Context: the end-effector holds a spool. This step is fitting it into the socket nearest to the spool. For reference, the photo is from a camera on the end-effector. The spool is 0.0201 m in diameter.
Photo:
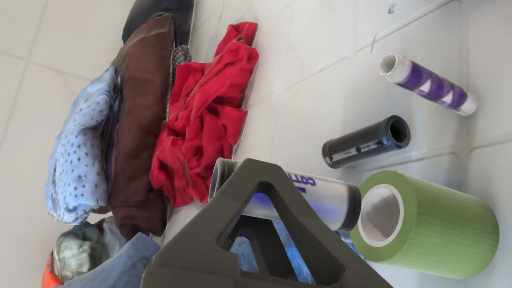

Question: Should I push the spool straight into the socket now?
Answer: Not yet. Swing the spool's rear end 4° up in the image and 14° towards the camera, pivoting on its leading end. Then slide it straight in.
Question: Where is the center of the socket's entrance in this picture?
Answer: [379, 214]
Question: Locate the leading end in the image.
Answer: [350, 207]
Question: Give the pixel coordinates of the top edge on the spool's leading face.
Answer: [354, 184]
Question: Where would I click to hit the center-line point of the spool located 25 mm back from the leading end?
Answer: [292, 197]
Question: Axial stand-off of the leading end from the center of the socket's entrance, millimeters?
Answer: 16 mm
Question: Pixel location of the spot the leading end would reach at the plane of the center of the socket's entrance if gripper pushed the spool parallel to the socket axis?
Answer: [379, 215]
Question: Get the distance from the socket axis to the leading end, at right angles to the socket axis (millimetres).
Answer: 0
